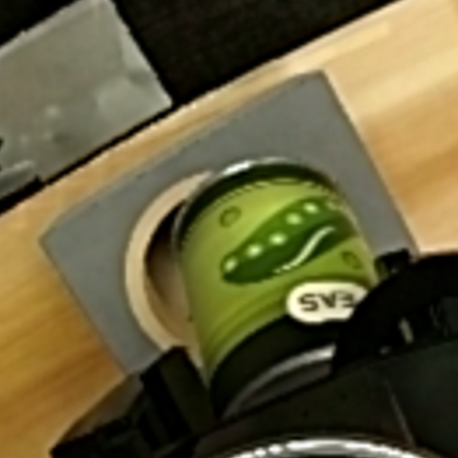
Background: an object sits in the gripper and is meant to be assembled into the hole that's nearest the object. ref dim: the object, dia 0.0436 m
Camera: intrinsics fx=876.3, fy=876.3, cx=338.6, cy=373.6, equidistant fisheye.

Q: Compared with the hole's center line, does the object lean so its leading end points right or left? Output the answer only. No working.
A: left

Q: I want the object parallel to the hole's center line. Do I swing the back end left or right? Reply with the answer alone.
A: left

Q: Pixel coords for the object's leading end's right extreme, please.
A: [346, 218]

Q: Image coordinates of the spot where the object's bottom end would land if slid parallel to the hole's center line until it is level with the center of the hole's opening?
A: [253, 218]

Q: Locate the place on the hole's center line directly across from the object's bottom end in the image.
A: [233, 285]

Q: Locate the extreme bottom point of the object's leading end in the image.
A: [251, 291]

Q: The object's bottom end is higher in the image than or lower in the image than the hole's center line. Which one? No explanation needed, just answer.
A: higher

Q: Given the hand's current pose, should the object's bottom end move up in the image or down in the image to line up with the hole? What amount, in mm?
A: down, 14 mm

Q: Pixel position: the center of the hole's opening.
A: [228, 272]

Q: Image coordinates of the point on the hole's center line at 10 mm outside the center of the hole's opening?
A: [231, 280]

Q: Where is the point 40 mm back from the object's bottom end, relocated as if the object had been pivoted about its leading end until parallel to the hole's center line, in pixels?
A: [283, 255]

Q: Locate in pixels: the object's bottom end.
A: [260, 227]

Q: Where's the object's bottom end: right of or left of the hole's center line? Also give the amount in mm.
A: right, 7 mm

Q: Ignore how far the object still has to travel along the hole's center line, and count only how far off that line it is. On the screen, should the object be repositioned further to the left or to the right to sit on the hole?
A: It should be repositioned further to the left.

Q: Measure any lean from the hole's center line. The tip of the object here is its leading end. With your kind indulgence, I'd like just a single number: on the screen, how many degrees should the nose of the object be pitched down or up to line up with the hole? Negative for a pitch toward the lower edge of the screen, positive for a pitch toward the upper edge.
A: -32°

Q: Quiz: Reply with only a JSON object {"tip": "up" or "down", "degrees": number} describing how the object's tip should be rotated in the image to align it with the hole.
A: {"tip": "down", "degrees": 32}
